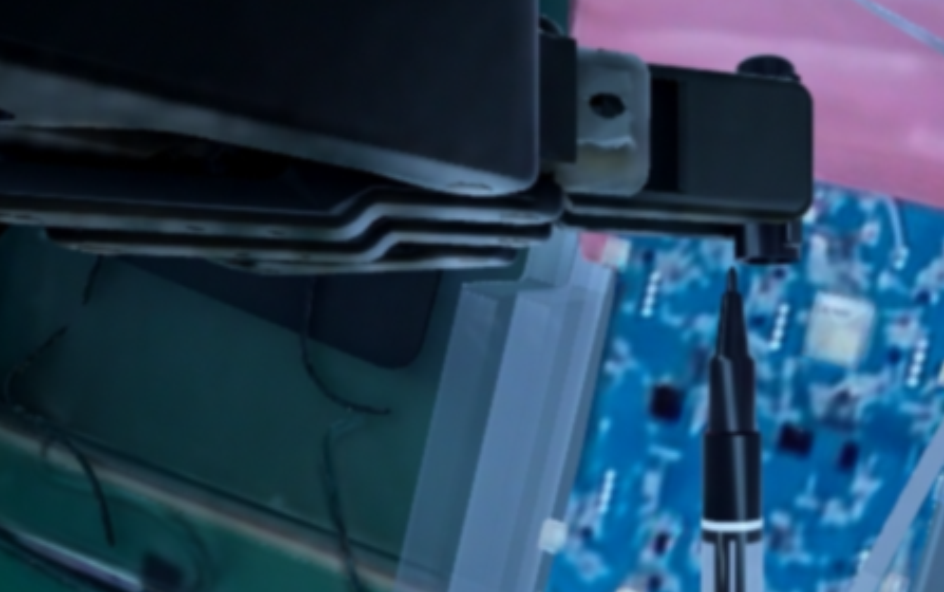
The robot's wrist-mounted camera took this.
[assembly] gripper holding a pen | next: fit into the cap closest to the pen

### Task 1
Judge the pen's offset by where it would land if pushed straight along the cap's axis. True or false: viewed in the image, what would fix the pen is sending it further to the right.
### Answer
True

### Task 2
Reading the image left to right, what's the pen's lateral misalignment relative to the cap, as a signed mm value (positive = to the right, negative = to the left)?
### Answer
-5.6 mm

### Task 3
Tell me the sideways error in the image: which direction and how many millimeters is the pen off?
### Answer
Left, 5.6 mm
